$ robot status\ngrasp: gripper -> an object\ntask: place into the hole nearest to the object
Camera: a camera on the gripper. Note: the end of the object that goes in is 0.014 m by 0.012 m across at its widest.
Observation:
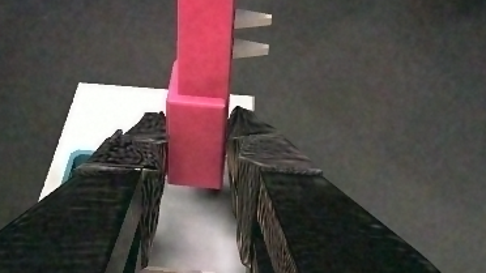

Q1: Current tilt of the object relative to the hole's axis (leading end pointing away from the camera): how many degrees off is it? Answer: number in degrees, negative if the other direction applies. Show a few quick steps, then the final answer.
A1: Leading end at [197, 165]
30 mm back along its center line: [200, 56]
If it were straight, that would be at [200, 57]
The difference has a component of 1.8 px away from the camera
At about 3.27 px/mm, that's 1.8 / 3.27 = 0.6 mm
Its rear end leans asin(0.6 / 30) = 1° that way, so its leading end points towards the camera
=> -1
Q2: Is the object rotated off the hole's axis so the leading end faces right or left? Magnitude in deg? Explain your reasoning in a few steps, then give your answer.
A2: Leading end at [197, 165]
30 mm back along its center line: [200, 56]
If it were straight, that would be at [200, 57]
The difference has a component of 0.1 px left
At about 5.12 px/mm, that's 0.1 / 5.12 = 0.0 mm
Its rear end leans asin(0.0 / 30) = 0° that way
=> 0 deg
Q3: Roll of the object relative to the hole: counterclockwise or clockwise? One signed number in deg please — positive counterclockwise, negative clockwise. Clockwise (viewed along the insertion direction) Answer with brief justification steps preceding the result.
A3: Across its leading end, its midline runs from [169, 162] to [224, 167]
Matched to the hole, that would run from [169, 163] to [224, 167]
So it's rolled about 1° clockwise
=> -1
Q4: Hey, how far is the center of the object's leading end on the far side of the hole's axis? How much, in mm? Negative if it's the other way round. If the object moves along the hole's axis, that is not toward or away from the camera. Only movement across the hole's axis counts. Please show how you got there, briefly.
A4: Leading end at [197, 165], hole at [100, 184]
Gap along the axis ≈ 11.6 mm
Pushed straight in, it lands at [196, 200]
Its miss has a component of 20.2 px towards the camera
Scale that way ≈ 3.45 px/mm
Offset = 20.2 / 3.45 = 5.9 mm
=> -5.9
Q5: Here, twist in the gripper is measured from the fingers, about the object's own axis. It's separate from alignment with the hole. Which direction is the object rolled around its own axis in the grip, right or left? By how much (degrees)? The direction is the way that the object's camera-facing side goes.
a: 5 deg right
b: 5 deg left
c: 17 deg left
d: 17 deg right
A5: b
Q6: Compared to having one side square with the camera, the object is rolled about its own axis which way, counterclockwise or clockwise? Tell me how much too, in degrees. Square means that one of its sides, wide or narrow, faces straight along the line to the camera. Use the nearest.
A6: Clockwise, 5 deg
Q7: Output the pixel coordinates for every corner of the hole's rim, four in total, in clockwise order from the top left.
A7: [75, 153], [140, 158], [127, 219], [57, 212]
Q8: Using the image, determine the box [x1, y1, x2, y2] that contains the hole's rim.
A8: [57, 153, 140, 219]
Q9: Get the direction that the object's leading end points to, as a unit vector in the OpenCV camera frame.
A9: [-0.02, 0.84, 0.54]
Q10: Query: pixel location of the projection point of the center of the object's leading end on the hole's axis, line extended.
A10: [97, 149]
